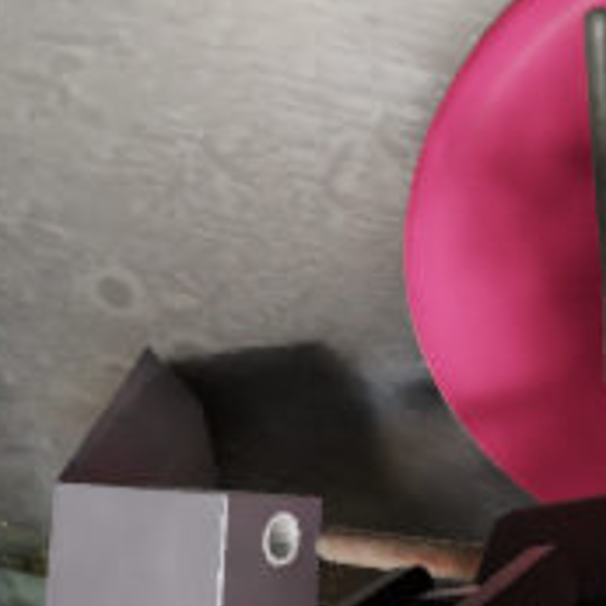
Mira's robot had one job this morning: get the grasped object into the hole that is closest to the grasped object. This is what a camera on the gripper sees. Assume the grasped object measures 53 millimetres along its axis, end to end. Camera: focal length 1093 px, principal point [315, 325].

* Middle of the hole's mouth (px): [281, 539]
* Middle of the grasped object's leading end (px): [319, 542]
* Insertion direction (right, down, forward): [-0.79, 0.04, 0.61]
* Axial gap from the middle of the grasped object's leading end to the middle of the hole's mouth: 4.8 mm
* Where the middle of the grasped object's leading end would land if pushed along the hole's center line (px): [295, 539]

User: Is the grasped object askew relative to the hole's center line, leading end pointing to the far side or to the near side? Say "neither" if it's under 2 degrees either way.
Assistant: Far side

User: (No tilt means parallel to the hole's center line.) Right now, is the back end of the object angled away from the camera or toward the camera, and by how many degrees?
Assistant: Toward the camera, 8 degrees

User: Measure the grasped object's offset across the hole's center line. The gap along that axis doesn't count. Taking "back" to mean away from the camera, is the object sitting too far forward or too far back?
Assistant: too far back

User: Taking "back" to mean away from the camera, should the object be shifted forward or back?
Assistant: forward
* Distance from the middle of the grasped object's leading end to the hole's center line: 3.2 mm
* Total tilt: 8 degrees
